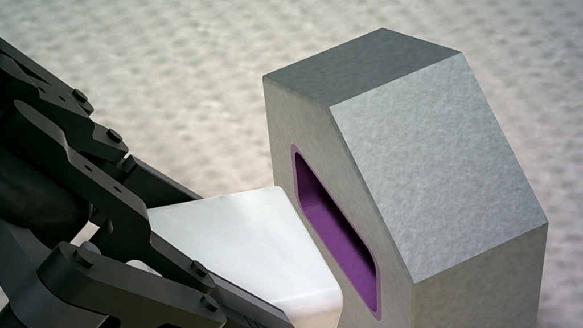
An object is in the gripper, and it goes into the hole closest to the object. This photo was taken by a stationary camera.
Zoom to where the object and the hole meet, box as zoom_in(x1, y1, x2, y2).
zoom_in(160, 48, 440, 328)
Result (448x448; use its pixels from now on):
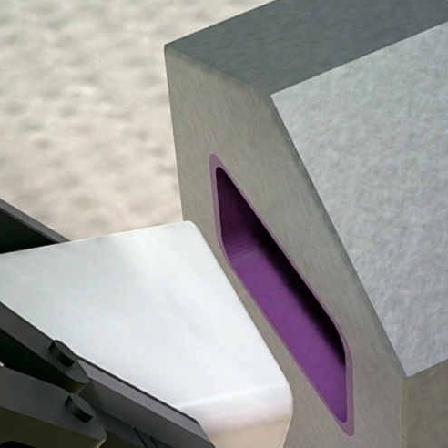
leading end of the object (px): [228, 350]
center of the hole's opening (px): [280, 293]
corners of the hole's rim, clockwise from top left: [213, 155], [344, 338], [347, 433], [223, 253]
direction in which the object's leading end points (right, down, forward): [0.90, -0.16, 0.41]
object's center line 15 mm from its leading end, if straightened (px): [156, 382]
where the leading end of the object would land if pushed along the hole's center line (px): [295, 320]
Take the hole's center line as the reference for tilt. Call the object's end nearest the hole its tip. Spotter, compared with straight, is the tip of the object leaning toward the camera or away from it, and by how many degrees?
Away from the camera, 10°
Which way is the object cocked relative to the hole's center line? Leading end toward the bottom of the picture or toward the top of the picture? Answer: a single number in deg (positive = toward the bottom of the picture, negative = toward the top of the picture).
11
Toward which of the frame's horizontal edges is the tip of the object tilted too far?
Toward the bottom edge
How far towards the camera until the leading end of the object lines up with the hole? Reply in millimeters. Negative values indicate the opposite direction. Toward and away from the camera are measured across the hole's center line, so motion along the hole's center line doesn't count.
-2.0
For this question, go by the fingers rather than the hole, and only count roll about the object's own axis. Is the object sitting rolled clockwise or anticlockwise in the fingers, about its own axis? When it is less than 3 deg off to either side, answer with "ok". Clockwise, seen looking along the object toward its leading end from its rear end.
clockwise
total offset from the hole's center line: 6.3 mm
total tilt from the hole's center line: 15 deg
